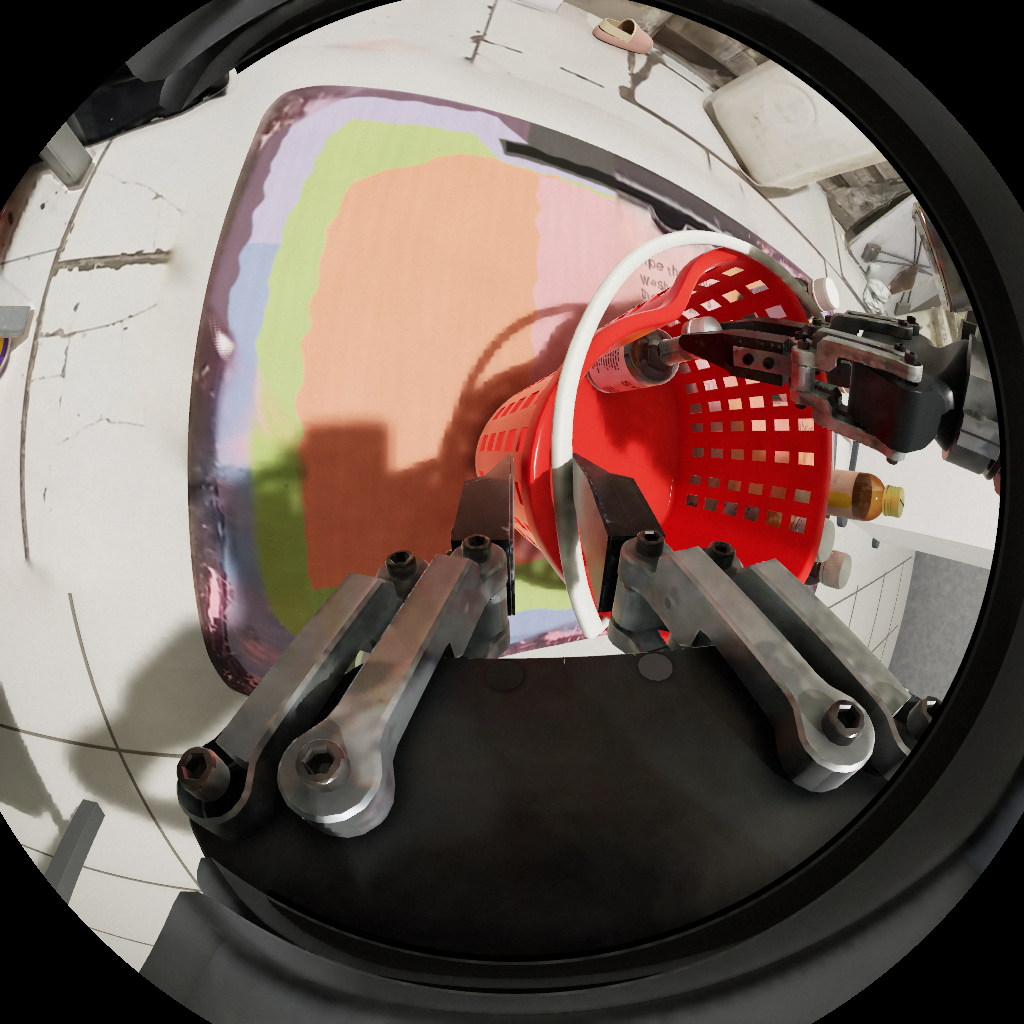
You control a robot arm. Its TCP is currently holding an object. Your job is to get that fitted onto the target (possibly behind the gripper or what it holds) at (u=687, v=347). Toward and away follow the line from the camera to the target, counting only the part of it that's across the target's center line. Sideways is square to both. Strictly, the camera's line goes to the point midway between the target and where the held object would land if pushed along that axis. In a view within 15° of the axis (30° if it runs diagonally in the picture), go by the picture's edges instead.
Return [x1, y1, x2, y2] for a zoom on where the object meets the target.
[640, 290, 740, 390]
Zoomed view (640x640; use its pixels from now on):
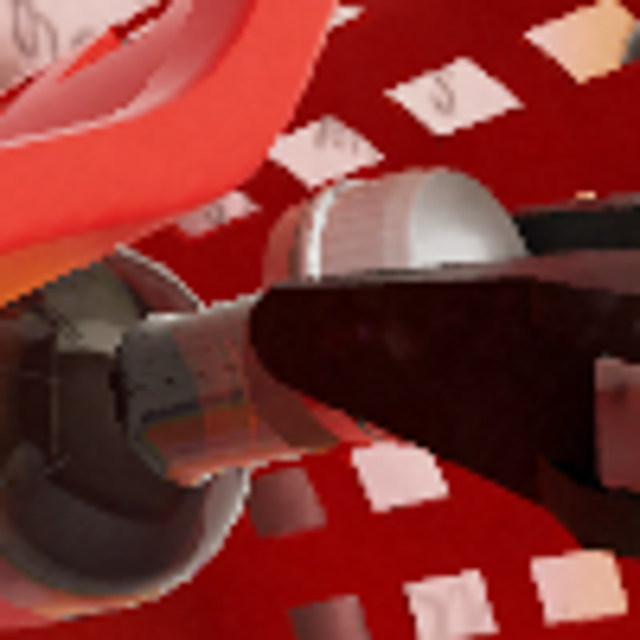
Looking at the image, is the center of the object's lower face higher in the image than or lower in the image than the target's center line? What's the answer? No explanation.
Higher
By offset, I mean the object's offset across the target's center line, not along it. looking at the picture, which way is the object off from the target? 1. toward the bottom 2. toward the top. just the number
2
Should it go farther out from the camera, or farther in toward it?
Farther in toward the camera, 3 mm.
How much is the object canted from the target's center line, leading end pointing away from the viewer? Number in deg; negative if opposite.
-8
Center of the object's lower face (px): [336, 325]
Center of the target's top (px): [301, 369]
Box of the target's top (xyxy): [241, 287, 358, 451]
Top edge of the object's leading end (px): [298, 204]
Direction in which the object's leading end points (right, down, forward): [-0.48, -0.07, 0.87]
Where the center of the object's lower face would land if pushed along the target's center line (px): [316, 329]
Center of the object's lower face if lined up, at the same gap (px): [321, 364]
